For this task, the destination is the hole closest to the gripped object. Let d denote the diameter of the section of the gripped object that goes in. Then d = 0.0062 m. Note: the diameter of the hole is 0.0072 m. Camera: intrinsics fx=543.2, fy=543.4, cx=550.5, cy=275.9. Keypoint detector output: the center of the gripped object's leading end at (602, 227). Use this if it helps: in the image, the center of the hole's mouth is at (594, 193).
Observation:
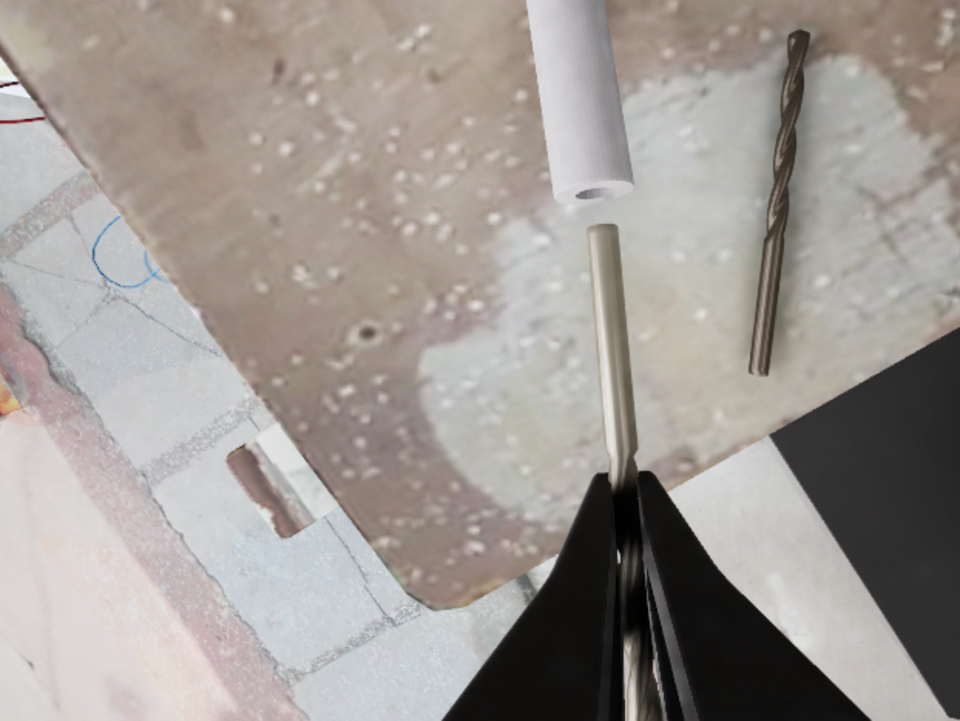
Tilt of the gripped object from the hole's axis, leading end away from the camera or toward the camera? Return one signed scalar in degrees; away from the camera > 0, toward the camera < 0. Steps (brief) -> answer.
If it were straight, the gripped object would be seen about 78° from end-on
It's seen about 76° from end-on
Its rear end leans 78 - 76 = 2° toward the camera, so its leading end points away from the camera
Final answer: 2
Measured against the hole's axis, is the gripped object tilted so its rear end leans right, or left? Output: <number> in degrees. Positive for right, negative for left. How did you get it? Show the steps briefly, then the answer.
Leading end at (602, 227)
50 mm back along its center line: (626, 498)
If it were straight, that would be at (642, 493)
The difference has a component of 16.6 px left
At about 5.56 px/mm, that's 16.6 / 5.56 = 3.0 mm
Its rear end leans asin(3.0 / 50) = 3° that way, so its leading end points right
Final answer: -3
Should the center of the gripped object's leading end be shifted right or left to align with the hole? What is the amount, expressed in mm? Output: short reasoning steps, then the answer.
Leading end at (602, 227), hole at (594, 193)
Gap along the axis ≈ 5.8 mm
Pushed straight in, it lands at (597, 198)
Its miss has a component of 2.5 px right
Scale that way ≈ 5.24 px/mm
Offset = 2.5 / 5.24 = 0.5 mm
Final answer: left, 0.5 mm
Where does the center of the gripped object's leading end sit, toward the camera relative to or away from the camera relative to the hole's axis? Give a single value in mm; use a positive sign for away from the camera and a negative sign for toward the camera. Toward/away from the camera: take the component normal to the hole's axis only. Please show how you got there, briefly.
Leading end at (602, 227), hole at (594, 193)
Gap along the axis ≈ 5.8 mm
Pushed straight in, it lands at (597, 198)
Its miss has a component of 5.7 px away from the camera
Scale that way ≈ 1.37 px/mm
Offset = 5.7 / 1.37 = 4.2 mm
Final answer: 4.2
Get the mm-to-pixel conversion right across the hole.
5.3
